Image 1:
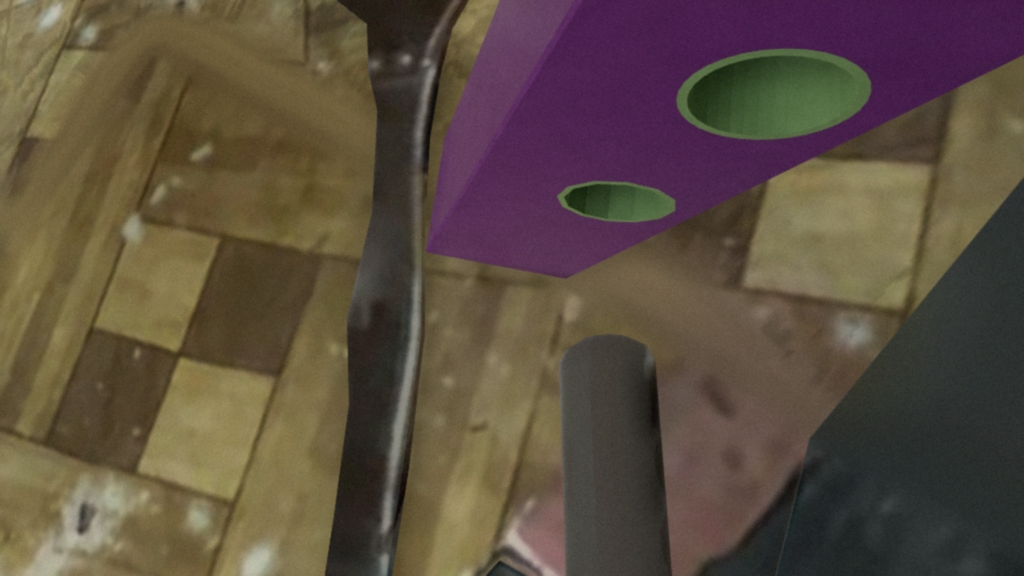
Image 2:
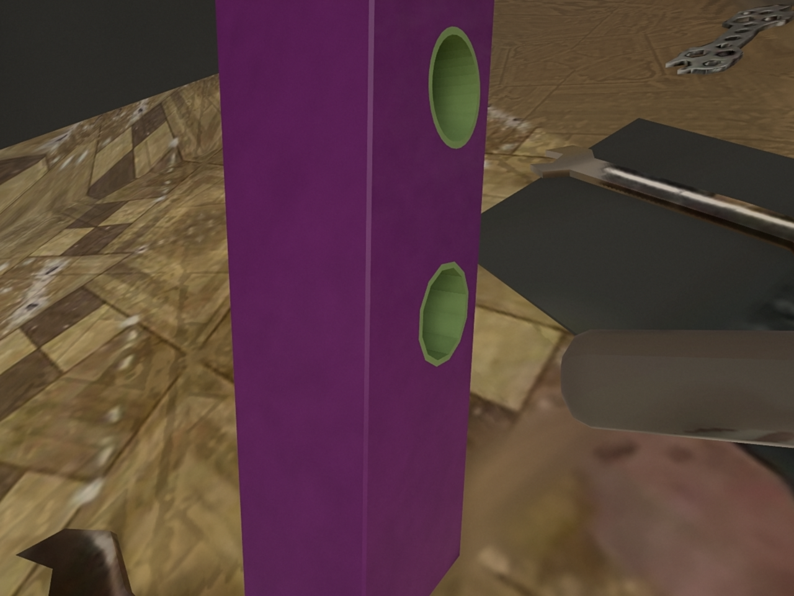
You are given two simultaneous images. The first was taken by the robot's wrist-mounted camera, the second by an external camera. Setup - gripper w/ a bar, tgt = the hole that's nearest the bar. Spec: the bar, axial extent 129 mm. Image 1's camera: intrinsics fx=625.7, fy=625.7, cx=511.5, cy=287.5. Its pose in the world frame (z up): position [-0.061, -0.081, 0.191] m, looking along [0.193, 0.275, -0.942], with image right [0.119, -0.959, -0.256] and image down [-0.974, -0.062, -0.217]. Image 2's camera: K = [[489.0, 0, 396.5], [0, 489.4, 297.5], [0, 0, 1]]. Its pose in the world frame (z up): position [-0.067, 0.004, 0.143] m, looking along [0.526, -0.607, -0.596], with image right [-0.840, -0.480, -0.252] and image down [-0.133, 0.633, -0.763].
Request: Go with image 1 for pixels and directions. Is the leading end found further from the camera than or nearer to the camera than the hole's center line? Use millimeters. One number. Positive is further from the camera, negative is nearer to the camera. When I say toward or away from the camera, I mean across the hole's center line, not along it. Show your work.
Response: Image 1: leading end at (606, 335), hole at (616, 203)
Image 2: leading end at (560, 376), hole at (445, 314)
Let g be the gap along the axis, d the offset away from image 1's camera, and s the offset to the right in image 1
s ≈ 0.8 mm
In image 1 it looks 27.3 mm out along the axis: 0.94 g + 0.33 d = 27.3
In image 2 it looks 8.5 mm across the axis (down is positive): 0.78 d - 0.62 s = 8.5
Solving: g = 25.0 mm, d = 11.5 mm
=> 11.5
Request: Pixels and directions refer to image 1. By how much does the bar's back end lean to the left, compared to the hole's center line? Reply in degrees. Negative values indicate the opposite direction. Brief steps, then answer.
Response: Leading end at (606, 335)
30 mm back along its center line: (613, 487)
If it were straight, that would be at (590, 484)
The difference has a component of 22.8 px to the right
At about 5.17 px/mm, that's 22.8 / 5.17 = 4.4 mm
Its back end leans asin(4.4 / 30) = 8° that way, so its leading end points to the left
=> -8
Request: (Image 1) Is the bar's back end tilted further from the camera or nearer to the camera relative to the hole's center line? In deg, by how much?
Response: nearer, 5°
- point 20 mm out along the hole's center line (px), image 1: (605, 302)
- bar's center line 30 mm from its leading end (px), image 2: (733, 386)
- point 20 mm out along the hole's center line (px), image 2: (533, 329)
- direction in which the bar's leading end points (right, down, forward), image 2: [-0.88, 0.01, 0.47]
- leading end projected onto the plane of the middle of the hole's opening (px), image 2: (453, 352)
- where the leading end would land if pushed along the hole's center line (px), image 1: (618, 221)
